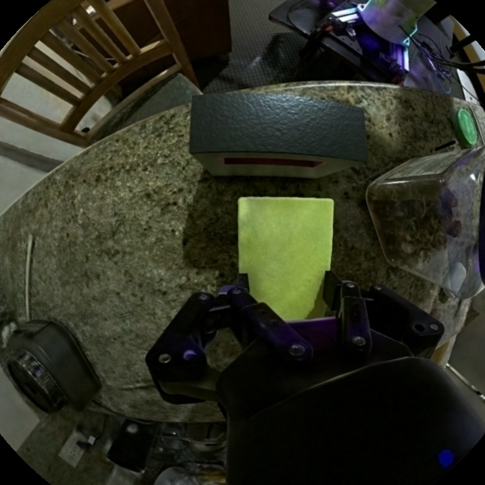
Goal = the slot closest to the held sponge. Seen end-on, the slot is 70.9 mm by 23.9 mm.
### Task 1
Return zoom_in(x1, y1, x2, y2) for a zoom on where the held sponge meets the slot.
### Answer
zoom_in(170, 90, 450, 370)
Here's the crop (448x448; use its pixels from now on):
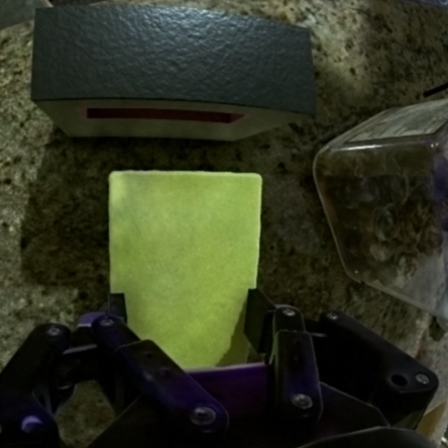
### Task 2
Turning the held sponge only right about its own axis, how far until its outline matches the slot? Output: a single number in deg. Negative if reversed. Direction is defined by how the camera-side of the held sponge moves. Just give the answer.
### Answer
0
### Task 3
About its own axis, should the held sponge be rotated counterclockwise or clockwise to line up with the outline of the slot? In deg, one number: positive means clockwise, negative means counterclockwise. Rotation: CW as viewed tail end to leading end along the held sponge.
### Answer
0
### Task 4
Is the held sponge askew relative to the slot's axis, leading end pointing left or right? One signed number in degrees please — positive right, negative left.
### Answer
-1
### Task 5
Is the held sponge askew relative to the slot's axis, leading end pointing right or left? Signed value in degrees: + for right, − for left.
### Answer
-1
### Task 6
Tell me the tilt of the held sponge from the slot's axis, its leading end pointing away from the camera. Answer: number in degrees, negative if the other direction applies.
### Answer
0
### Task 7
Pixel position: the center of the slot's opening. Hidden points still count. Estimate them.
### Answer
(163, 114)
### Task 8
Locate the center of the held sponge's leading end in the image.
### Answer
(184, 171)
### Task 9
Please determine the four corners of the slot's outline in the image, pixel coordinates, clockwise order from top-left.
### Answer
(82, 108), (247, 114), (230, 123), (87, 118)
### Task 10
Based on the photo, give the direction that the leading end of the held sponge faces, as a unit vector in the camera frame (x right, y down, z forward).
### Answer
[-0.01, -0.98, -0.18]
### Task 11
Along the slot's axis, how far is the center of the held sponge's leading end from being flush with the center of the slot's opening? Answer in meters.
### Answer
0.0257 m
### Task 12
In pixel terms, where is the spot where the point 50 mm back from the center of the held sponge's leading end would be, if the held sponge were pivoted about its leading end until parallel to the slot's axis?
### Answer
(181, 279)
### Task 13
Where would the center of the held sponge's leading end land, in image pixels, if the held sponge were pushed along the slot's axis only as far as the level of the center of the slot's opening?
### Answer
(184, 115)
